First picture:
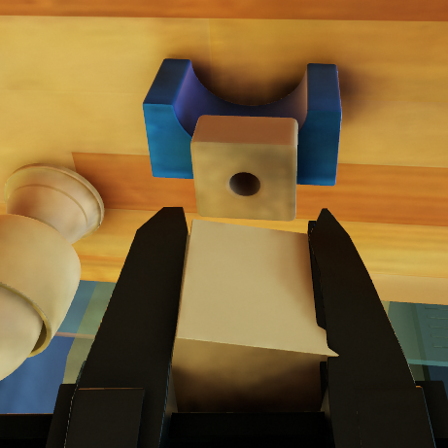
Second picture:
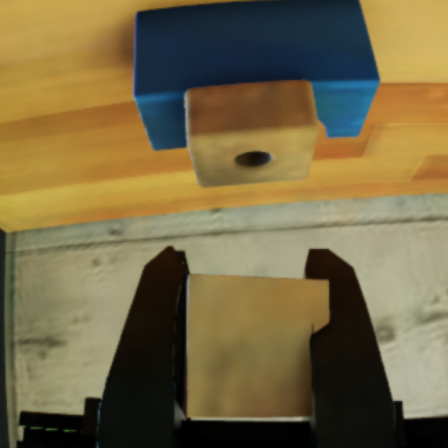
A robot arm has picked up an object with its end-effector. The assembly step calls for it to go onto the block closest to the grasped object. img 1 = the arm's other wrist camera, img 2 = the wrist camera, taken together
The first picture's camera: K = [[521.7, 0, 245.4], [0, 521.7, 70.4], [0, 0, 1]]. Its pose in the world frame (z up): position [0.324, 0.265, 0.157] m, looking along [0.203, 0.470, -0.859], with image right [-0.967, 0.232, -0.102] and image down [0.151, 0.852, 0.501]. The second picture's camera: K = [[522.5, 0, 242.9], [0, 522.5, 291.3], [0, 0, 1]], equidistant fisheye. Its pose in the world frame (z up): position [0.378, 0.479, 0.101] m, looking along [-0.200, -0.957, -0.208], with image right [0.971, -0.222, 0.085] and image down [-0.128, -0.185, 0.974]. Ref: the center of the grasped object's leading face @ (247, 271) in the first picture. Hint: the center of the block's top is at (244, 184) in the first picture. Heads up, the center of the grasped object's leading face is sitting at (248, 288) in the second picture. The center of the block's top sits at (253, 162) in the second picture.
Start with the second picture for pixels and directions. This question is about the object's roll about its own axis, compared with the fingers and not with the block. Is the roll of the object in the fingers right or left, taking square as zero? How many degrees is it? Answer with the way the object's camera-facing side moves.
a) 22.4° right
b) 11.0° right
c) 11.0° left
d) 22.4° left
b
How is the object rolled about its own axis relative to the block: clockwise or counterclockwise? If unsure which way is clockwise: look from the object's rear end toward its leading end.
clockwise
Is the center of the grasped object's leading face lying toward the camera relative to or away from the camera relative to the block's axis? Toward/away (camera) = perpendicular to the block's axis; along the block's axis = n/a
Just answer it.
away
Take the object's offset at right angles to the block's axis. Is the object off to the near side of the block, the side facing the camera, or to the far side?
far
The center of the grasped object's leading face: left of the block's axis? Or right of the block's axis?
left
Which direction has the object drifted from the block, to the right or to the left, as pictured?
It has drifted to the left.
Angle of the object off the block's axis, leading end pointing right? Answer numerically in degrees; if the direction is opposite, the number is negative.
+5.5
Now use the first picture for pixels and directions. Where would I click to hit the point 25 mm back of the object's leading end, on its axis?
(246, 376)
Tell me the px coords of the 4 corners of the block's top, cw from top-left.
(188, 142), (297, 146), (295, 223), (196, 218)
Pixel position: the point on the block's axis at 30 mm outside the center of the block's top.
(231, 270)
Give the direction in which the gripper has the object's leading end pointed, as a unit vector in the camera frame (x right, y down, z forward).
[0.01, -0.47, 0.88]
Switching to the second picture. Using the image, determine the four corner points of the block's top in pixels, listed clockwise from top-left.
(185, 139), (321, 128), (308, 181), (198, 190)
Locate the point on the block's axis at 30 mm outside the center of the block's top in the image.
(265, 280)
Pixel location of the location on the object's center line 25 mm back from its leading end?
(247, 397)
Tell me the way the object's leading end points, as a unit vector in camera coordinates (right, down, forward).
[0.01, -0.99, 0.17]
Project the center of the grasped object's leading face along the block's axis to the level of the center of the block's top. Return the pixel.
(237, 166)
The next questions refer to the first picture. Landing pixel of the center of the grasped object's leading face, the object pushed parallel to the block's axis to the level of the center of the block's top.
(258, 180)
